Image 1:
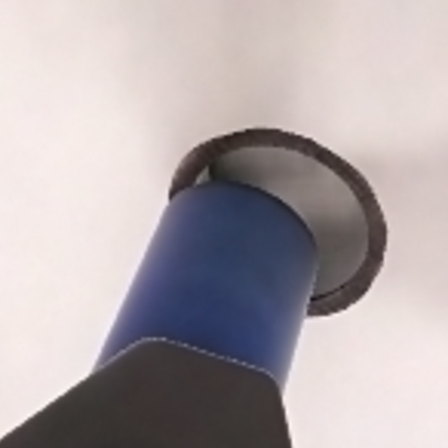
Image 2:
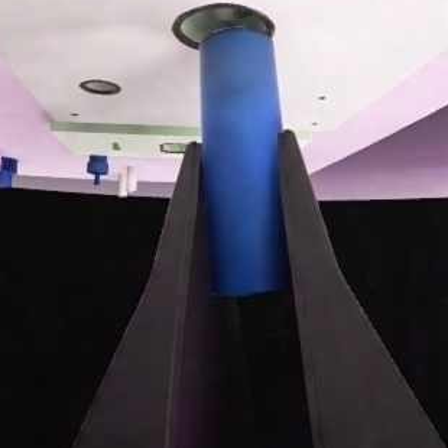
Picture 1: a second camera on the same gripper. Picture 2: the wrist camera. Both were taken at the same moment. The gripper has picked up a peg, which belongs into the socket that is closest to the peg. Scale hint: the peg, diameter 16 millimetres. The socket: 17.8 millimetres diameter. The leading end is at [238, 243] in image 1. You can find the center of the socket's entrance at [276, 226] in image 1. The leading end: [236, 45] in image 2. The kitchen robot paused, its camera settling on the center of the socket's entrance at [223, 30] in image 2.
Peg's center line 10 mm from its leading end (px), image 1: [212, 317]
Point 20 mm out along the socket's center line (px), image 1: [224, 363]
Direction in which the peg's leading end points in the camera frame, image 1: [0.28, -0.43, 0.86]
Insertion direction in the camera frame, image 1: [0.29, -0.35, 0.89]
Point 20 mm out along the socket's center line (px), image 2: [222, 121]
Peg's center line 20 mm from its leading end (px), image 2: [242, 134]
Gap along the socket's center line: 2.7 mm
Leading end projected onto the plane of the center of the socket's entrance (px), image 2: [236, 34]
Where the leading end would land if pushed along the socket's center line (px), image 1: [245, 228]
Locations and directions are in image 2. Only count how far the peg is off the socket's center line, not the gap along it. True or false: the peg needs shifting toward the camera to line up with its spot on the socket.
True
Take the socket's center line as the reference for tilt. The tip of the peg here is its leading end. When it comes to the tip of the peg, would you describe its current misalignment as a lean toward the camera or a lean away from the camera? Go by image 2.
Away
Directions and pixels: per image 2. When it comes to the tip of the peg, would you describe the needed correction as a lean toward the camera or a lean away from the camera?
Toward
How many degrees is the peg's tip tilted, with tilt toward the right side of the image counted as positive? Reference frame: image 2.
-3°
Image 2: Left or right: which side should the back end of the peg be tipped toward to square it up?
Left
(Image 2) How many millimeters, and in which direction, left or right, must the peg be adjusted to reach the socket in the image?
2.8 mm, left
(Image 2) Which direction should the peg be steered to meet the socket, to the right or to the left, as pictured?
It should be steered to the left.
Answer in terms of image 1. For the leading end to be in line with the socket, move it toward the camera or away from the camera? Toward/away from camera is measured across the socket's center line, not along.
Toward
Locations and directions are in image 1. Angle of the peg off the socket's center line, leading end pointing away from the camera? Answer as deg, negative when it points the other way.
-5
